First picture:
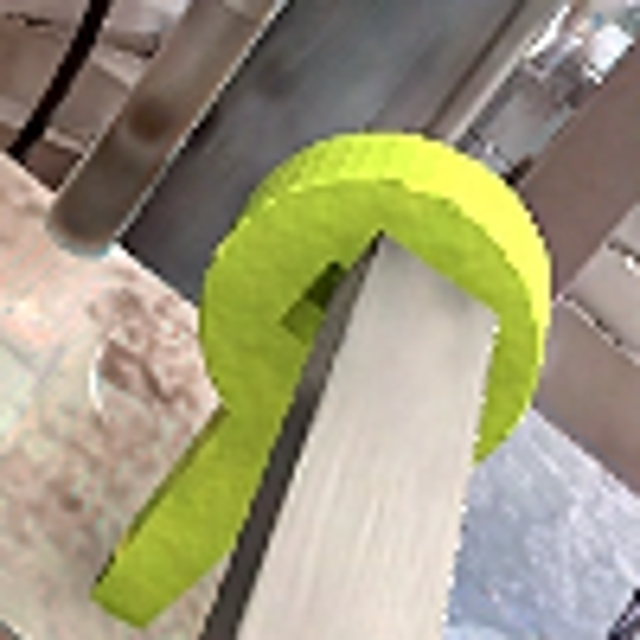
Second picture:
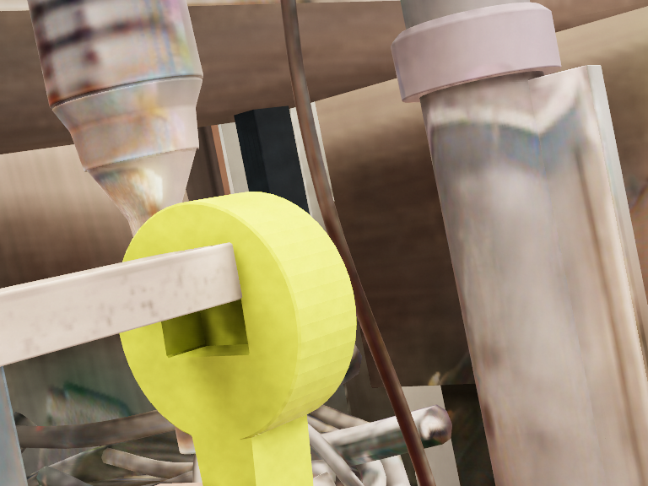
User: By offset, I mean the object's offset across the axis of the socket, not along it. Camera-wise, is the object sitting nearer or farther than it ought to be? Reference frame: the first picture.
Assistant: nearer

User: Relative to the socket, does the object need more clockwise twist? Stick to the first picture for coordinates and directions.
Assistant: Yes.

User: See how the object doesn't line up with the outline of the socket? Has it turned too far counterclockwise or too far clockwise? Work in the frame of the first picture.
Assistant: counterclockwise

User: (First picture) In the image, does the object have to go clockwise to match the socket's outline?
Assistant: Yes.

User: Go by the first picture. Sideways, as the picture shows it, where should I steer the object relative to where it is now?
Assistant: Further left
